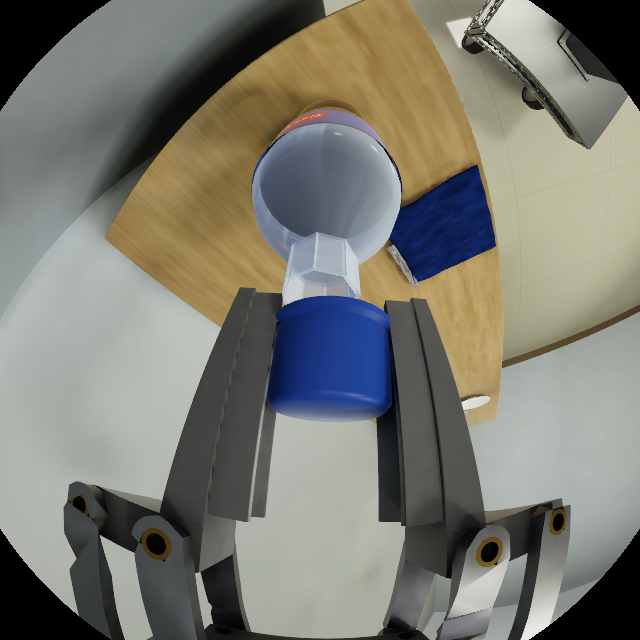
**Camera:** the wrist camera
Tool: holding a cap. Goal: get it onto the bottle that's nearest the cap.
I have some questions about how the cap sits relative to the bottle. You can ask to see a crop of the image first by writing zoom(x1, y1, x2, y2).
zoom(220, 150, 480, 410)
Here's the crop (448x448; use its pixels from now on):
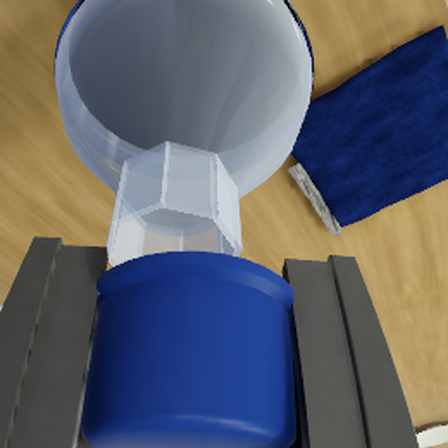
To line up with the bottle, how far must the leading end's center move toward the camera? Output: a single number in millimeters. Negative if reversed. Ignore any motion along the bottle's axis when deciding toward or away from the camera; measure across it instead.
-7.0
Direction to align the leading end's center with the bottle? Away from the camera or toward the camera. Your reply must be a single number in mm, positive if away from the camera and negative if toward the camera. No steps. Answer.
7.0
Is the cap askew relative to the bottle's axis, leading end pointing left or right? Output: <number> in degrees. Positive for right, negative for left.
0.2
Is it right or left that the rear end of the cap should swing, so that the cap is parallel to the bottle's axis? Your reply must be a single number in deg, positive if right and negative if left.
0.2
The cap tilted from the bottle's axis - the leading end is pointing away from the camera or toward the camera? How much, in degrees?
Toward, 6.1°
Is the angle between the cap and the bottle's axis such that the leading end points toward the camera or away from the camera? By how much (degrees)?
Toward, 6.1°
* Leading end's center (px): [192, 312]
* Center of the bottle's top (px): [171, 253]
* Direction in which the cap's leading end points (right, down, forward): [0.05, -0.86, 0.51]
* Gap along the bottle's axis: 18.9 mm
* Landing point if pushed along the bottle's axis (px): [194, 230]
